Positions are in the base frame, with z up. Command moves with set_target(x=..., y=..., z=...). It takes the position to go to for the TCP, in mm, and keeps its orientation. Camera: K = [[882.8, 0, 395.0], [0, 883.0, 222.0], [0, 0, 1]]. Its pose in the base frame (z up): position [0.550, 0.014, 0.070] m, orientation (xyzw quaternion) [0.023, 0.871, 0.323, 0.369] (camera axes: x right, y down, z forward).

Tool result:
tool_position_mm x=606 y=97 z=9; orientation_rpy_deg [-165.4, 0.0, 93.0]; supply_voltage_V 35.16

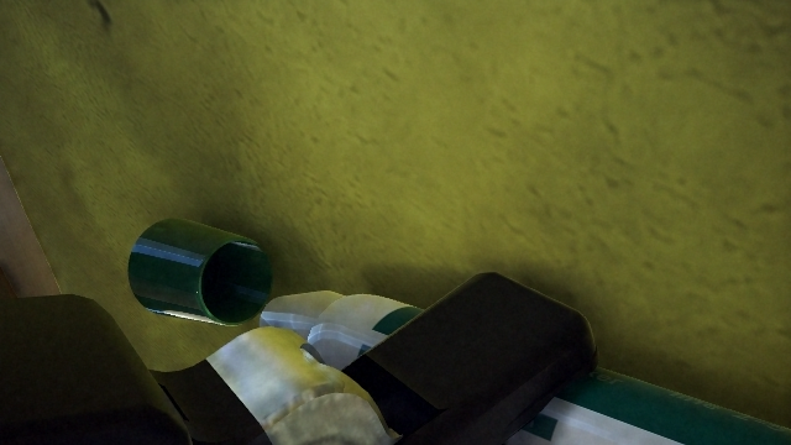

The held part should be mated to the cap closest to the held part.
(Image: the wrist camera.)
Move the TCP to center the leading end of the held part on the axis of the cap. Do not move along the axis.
set_target(x=606, y=95, z=5)
